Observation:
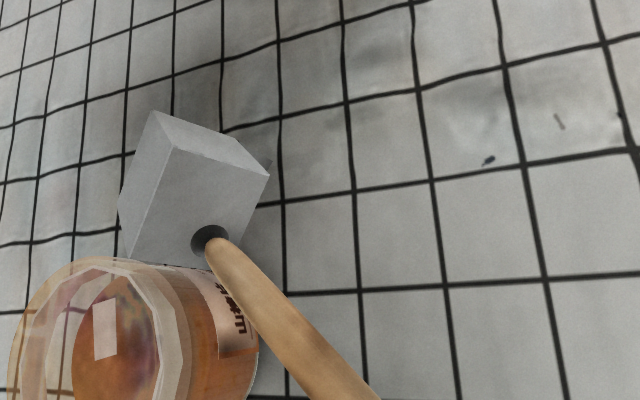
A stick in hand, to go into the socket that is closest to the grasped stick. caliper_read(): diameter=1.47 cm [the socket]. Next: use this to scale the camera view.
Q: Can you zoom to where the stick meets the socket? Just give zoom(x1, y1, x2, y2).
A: zoom(190, 180, 330, 320)
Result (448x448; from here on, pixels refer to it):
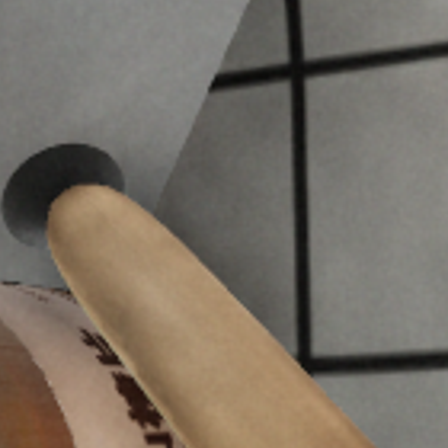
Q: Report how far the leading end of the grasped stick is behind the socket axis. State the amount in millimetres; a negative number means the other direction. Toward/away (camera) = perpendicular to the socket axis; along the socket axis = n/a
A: -0.8
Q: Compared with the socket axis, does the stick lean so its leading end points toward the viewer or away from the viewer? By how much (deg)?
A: toward, 17.8°
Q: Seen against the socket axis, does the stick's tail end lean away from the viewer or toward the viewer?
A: away
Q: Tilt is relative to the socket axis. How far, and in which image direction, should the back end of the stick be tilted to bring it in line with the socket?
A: 10.1° to the left
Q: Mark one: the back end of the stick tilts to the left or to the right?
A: right
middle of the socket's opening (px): [64, 197]
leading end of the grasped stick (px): [71, 205]
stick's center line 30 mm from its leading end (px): [219, 378]
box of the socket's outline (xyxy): [1, 143, 124, 250]
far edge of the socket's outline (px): [87, 241]
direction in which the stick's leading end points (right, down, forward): [-0.65, -0.56, 0.51]
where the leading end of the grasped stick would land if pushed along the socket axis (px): [64, 191]
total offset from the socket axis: 0.9 mm
